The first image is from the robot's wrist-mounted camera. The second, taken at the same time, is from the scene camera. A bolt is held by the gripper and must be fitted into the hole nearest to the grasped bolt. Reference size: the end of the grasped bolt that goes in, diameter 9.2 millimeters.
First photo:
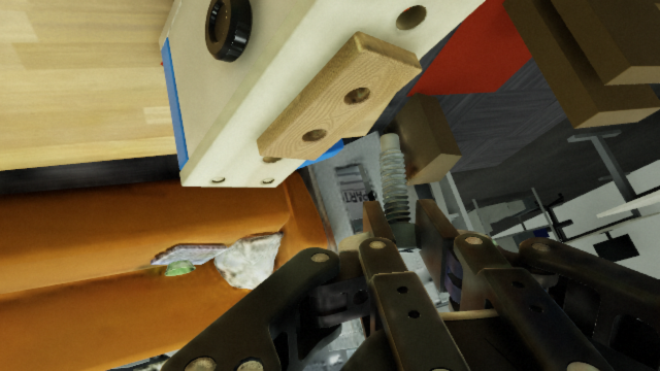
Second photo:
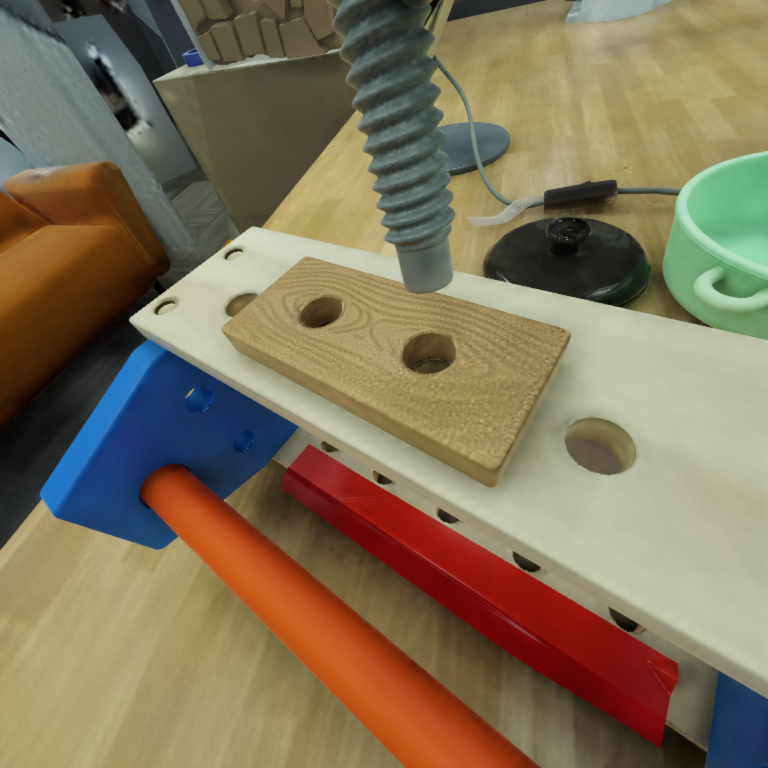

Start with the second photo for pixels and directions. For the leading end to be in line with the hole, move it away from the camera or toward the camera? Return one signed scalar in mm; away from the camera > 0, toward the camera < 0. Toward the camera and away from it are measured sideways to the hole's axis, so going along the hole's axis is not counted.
7
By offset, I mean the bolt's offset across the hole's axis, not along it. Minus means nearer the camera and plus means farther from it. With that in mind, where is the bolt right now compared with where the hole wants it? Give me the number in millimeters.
-7 mm
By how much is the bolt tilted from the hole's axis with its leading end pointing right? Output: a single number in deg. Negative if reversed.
3.8
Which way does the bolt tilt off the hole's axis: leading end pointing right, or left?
right
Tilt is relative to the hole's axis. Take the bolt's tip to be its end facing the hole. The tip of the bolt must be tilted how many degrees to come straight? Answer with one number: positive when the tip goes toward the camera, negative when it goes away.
-12.9°
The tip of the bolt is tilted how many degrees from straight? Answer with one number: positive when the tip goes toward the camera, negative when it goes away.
+12.9°
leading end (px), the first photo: (389, 136)
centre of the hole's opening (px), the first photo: (357, 96)
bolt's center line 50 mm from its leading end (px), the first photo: (400, 246)
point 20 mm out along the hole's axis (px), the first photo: (370, 132)
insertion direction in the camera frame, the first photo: [-0.27, -0.90, 0.34]
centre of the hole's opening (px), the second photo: (428, 351)
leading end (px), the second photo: (429, 283)
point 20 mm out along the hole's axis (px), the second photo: (420, 283)
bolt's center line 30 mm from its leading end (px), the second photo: (387, 49)
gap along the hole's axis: 25 mm
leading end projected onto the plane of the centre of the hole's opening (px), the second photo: (438, 373)
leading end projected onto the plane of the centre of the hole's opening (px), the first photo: (372, 91)
